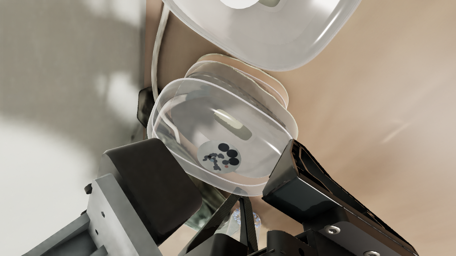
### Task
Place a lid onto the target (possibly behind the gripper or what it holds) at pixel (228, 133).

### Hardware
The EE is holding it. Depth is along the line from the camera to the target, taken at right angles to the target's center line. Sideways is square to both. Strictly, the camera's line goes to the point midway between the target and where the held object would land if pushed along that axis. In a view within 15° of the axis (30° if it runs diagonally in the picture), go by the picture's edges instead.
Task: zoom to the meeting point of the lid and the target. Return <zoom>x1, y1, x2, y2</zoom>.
<zoom>100, 26, 330, 256</zoom>
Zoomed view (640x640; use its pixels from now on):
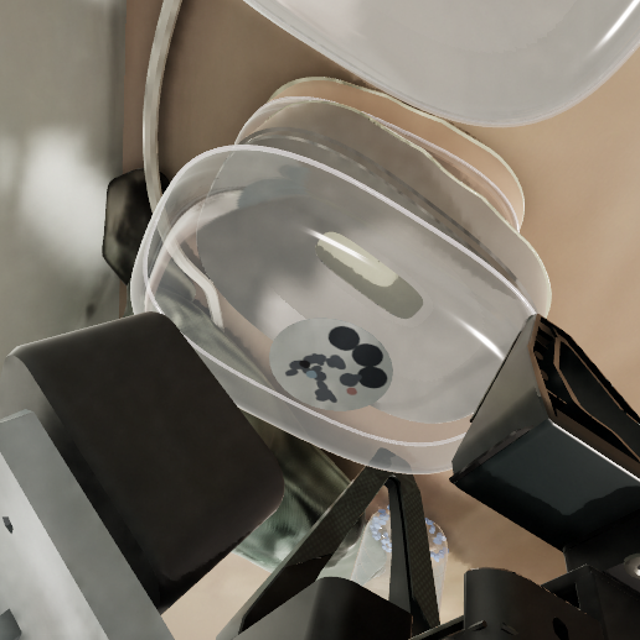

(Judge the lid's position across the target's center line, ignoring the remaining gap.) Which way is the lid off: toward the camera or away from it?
Toward the camera, 1.7 mm.

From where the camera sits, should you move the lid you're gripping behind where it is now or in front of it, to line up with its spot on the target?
Behind

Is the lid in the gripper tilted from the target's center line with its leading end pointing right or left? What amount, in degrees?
Left, 9°

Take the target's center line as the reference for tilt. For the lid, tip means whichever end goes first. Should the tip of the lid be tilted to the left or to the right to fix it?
The tip should be tilted to the right.
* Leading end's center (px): [342, 322]
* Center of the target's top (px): [356, 300]
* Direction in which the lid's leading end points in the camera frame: [0.14, -0.55, 0.83]
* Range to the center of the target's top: 17.2 cm

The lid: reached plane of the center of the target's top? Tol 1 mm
No
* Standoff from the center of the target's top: 17.0 mm
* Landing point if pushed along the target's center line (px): [356, 296]
